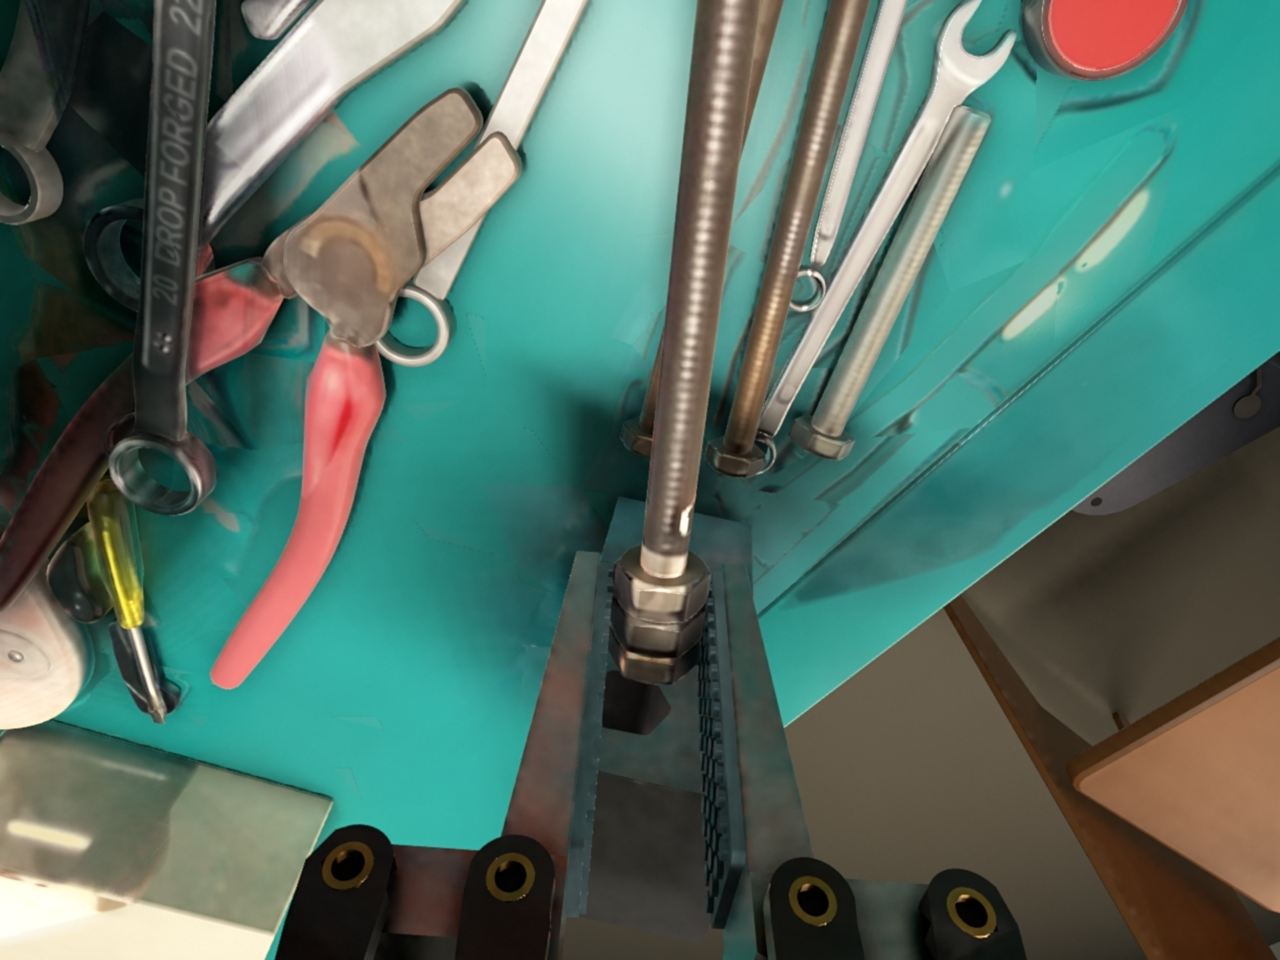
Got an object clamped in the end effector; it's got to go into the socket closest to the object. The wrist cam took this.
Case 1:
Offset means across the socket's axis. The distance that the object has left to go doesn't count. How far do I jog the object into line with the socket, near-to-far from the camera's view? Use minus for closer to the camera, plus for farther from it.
+10.3 mm
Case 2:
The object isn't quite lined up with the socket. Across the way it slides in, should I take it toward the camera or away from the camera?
away
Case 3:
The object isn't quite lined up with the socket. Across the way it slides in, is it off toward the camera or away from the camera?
toward
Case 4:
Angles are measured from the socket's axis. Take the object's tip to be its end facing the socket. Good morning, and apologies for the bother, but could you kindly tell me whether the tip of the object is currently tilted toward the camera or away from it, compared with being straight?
Toward
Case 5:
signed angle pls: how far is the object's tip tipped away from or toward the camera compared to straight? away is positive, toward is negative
-3°
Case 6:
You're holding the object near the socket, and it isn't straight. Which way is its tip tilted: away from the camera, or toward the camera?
toward
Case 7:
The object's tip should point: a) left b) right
a
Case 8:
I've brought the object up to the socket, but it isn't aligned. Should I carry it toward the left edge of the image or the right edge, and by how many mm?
The left edge, 2.9 mm
